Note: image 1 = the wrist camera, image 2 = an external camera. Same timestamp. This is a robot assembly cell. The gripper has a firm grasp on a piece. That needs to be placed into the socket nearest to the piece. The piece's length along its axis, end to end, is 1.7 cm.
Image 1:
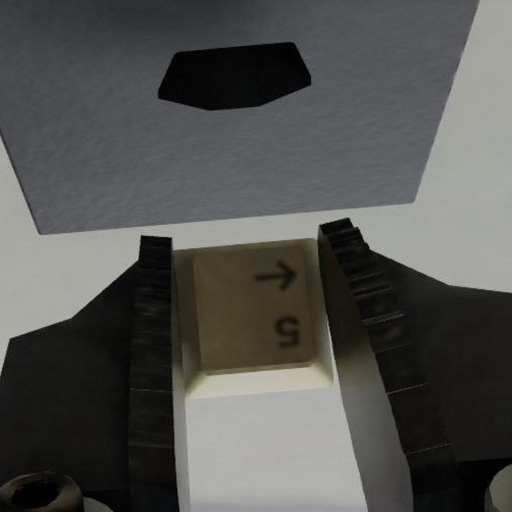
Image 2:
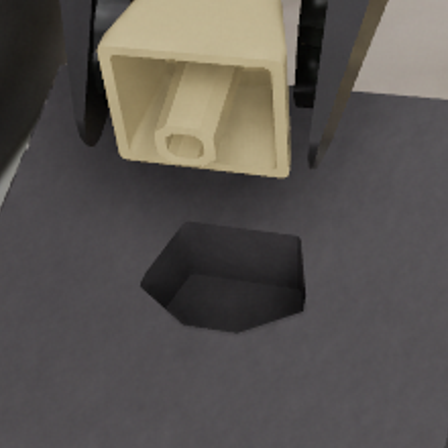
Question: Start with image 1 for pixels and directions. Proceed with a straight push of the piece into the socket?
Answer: No. Tilt the piece's tail end 3° nearer to the camera, pivoting on its leading end. Shift the piece 0.08 cm to the right and 0.06 cm further from the camera. Then guide it straight in.
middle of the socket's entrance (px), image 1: [234, 79]
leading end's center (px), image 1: [243, 239]
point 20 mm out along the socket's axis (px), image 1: [250, 236]
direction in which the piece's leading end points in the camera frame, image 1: [-0.08, -0.96, 0.27]
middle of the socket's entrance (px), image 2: [226, 277]
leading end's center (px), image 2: [208, 149]
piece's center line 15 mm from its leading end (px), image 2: [196, 45]
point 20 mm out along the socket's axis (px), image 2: [215, 158]
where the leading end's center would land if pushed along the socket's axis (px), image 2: [220, 272]
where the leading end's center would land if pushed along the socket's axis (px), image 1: [227, 77]
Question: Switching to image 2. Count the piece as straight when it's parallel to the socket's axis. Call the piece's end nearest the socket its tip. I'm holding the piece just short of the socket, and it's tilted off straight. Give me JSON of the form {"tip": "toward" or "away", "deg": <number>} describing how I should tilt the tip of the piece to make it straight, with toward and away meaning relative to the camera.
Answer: {"tip": "toward", "deg": 3}
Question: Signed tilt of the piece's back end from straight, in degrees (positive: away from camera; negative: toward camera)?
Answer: -3°
